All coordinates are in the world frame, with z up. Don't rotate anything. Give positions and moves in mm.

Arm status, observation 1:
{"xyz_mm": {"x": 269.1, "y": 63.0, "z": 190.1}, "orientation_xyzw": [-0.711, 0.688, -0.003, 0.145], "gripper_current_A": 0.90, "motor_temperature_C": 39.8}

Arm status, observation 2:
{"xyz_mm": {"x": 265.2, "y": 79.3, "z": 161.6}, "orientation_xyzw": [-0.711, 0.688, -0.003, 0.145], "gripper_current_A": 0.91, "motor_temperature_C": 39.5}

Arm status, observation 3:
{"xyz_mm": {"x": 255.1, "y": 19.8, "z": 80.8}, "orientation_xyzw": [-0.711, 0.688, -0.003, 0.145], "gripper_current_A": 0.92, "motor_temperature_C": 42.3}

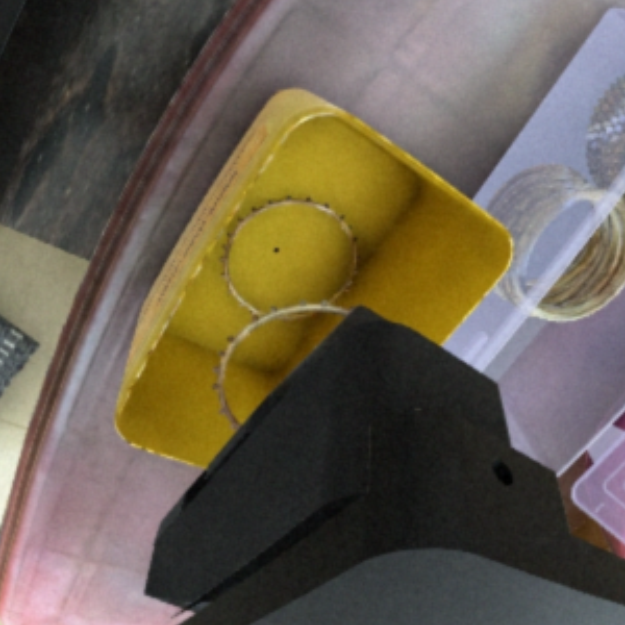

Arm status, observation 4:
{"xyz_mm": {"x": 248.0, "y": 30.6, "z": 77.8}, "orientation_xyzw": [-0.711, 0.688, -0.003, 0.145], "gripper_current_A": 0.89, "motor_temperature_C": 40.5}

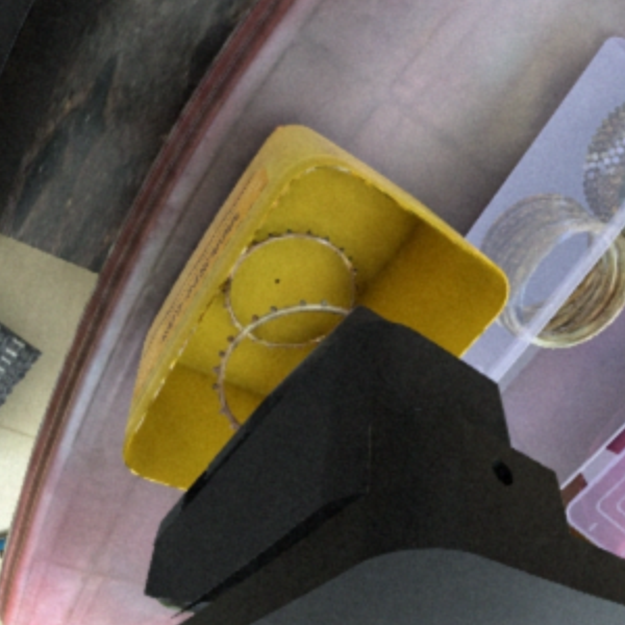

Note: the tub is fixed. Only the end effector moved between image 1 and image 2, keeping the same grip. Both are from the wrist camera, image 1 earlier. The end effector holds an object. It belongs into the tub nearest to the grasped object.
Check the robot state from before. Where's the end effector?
{"x": 248.0, "y": 30.6, "z": 77.8}
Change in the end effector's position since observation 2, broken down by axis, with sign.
{"x": -17.2, "y": -48.7, "z": -83.8}
